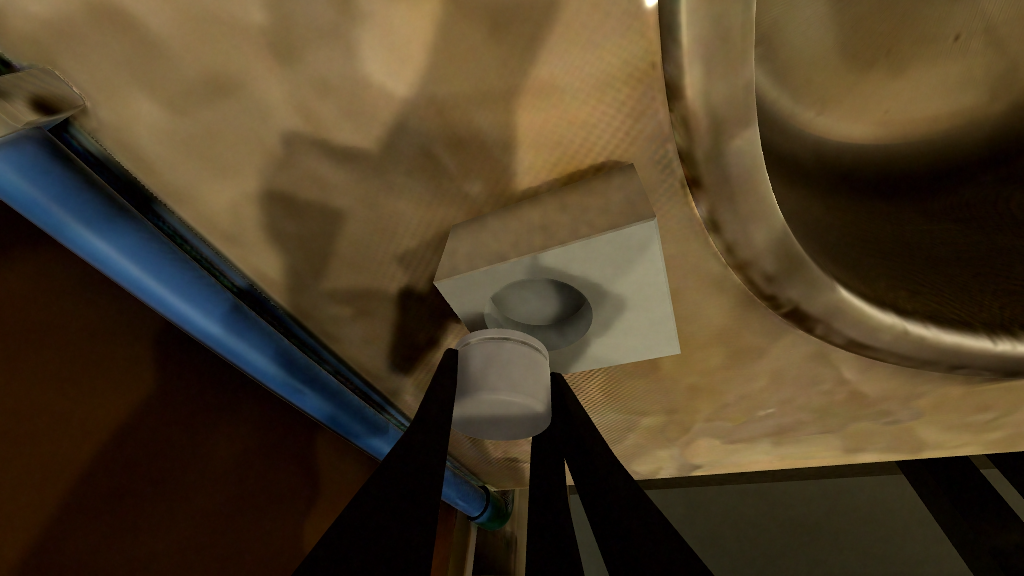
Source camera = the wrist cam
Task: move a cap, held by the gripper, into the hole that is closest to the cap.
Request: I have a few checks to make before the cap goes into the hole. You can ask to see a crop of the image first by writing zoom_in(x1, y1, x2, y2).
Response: zoom_in(320, 150, 630, 460)
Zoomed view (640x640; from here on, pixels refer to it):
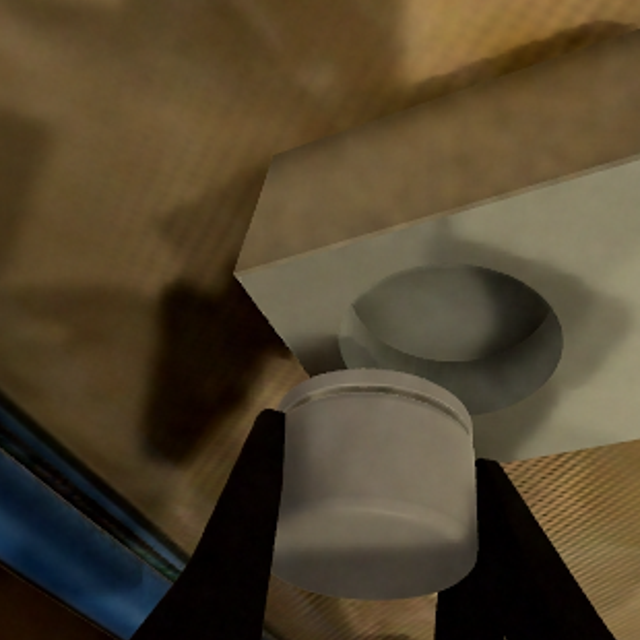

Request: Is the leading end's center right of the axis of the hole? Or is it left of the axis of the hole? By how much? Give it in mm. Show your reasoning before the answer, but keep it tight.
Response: Leading end at [373, 426], hole at [449, 347]
Gap along the axis ≈ 10.6 mm
Pushed straight in, it lands at [378, 374]
Its miss has a component of 68.9 px left
Scale that way ≈ 6.16 px/mm
Offset = 68.9 / 6.16 = 11.2 mm
So: Left, 11.2 mm

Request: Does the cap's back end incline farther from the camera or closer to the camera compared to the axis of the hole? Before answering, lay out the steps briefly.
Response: Leading end at [373, 426]
20 mm back along its center line: [364, 551]
If it were straight, that would be at [360, 545]
The difference has a component of 5.9 px farther from the camera
At about 3.63 px/mm, that's 5.9 / 3.63 = 1.6 mm
Its back end leans asin(1.6 / 20) = 5° that way, so its leading end points closer to the camera
So: Farther

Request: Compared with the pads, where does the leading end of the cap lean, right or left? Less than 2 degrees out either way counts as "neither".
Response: neither

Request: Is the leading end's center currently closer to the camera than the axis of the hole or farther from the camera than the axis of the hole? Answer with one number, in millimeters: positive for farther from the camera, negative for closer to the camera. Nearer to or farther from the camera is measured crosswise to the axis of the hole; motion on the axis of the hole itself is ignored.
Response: 7.6

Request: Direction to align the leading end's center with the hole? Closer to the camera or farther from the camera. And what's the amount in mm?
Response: Closer, 7.6 mm

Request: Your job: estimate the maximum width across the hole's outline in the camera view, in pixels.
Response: 224 px

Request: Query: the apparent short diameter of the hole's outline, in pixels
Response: 152 px

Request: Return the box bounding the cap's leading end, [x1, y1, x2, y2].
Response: [274, 367, 472, 474]

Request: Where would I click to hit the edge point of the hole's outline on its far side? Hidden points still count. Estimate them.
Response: [442, 416]

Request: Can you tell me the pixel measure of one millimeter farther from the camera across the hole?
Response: 4.3
